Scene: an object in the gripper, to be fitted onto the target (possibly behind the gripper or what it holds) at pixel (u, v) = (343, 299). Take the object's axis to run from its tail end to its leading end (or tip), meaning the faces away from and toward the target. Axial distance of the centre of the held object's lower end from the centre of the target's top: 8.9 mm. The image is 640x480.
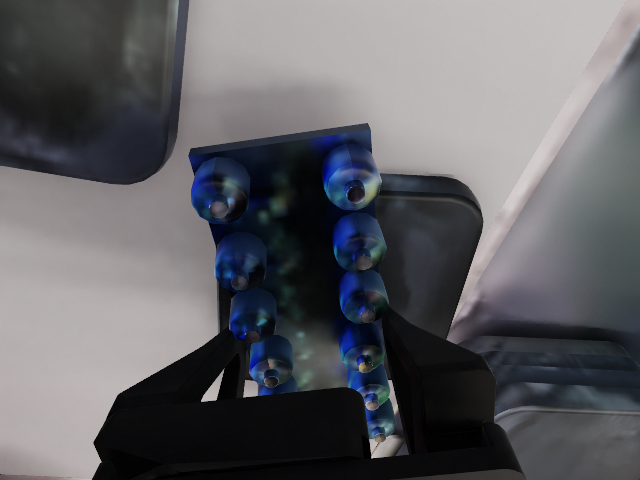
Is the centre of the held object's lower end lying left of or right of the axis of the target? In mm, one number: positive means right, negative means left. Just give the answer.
-16
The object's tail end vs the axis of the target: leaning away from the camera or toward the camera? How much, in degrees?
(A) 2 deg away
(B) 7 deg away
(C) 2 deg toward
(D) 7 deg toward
A
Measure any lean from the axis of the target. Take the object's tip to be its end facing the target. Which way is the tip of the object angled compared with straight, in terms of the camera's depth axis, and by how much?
Toward the camera, 2°
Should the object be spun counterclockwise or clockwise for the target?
Clockwise
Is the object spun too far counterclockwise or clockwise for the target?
Counterclockwise
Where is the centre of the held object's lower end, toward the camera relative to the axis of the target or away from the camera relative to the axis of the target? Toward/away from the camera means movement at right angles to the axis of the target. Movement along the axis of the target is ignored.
Toward
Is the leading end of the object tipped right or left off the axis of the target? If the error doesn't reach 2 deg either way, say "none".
none
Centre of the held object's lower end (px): (309, 309)
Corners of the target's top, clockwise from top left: (215, 182), (496, 195), (434, 381), (220, 383)
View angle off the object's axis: 44 deg
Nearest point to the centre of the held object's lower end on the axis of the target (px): (346, 312)
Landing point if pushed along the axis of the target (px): (308, 296)
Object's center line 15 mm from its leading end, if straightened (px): (312, 333)
